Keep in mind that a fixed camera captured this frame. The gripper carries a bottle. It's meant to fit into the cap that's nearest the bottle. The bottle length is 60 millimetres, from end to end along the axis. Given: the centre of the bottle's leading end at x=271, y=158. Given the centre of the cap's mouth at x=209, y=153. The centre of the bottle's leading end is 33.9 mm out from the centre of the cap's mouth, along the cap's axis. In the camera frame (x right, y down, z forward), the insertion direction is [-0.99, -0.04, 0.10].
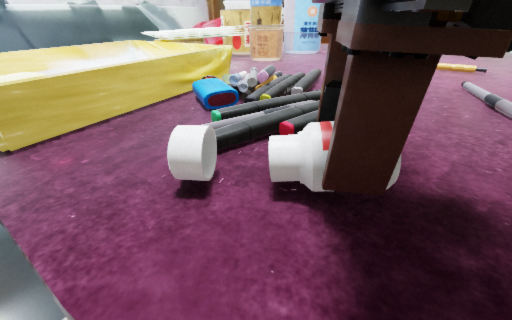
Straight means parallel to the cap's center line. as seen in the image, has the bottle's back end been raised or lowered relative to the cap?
it's been raised.
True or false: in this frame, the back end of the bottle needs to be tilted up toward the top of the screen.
False
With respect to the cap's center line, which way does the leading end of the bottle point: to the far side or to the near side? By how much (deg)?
3 deg to the far side
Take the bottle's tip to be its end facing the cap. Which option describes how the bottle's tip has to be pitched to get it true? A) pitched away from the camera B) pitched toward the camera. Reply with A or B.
B
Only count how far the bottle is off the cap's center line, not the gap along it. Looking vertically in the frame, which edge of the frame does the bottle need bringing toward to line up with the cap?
The top edge
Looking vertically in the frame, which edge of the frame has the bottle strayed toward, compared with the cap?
The bottom edge
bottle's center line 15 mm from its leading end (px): x=299, y=157
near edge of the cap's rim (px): x=202, y=152
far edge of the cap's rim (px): x=216, y=153
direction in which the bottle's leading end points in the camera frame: [-0.99, 0.04, 0.15]
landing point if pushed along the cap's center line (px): x=210, y=156
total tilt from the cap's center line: 6 deg
